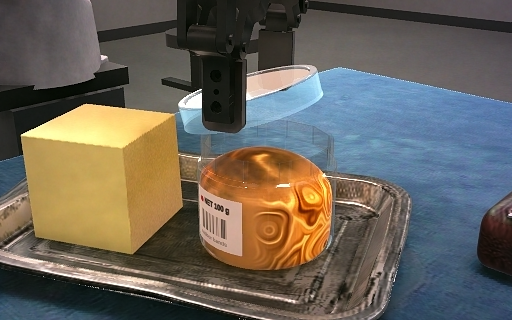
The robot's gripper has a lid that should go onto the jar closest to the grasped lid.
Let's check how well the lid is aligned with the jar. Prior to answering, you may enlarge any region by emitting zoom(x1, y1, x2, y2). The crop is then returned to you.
zoom(140, 20, 390, 270)
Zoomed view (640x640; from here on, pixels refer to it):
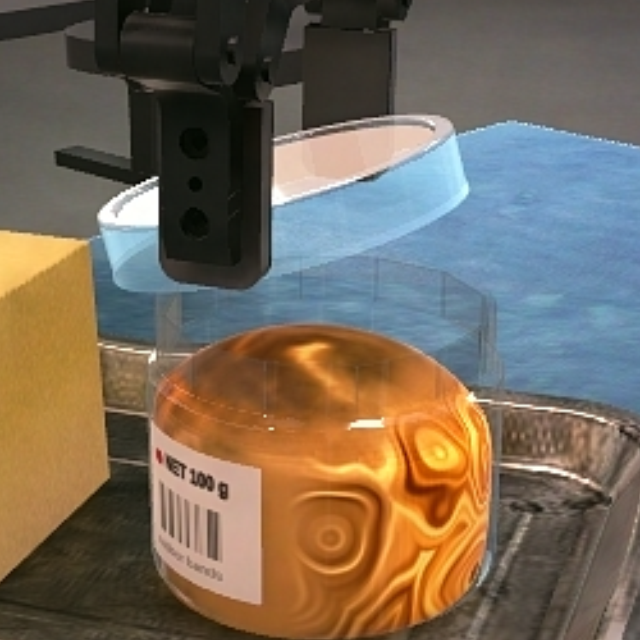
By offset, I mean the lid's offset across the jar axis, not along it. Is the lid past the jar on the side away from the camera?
Yes
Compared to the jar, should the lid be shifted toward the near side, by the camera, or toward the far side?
Toward the near side, 3.4 mm.
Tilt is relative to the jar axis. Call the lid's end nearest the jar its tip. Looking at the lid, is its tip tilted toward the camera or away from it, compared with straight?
toward
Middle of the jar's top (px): [326, 305]
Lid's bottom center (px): [289, 229]
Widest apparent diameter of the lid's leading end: 366 px
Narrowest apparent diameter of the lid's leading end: 76 px
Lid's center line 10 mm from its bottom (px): [278, 187]
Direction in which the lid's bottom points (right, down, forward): [0.25, 0.93, 0.28]
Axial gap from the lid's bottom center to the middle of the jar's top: 17.2 mm
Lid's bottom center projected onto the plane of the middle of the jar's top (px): [290, 300]
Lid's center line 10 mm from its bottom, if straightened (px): [289, 186]
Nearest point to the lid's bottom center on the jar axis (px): [327, 233]
